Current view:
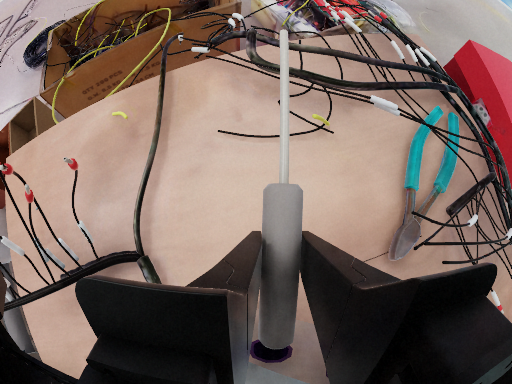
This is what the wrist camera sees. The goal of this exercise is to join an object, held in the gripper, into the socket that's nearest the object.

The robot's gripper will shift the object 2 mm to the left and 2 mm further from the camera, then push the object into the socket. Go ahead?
Yes. It's already straight, so go ahead.

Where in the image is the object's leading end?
(275, 342)

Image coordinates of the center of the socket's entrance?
(270, 349)

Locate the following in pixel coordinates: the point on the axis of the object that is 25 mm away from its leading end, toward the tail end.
(279, 295)

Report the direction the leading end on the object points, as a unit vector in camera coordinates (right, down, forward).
[-0.03, 1.00, -0.02]

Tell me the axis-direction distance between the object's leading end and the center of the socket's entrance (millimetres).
6

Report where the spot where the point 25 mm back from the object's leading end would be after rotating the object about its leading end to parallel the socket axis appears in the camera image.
(280, 296)

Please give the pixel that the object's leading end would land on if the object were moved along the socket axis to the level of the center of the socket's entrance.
(274, 352)
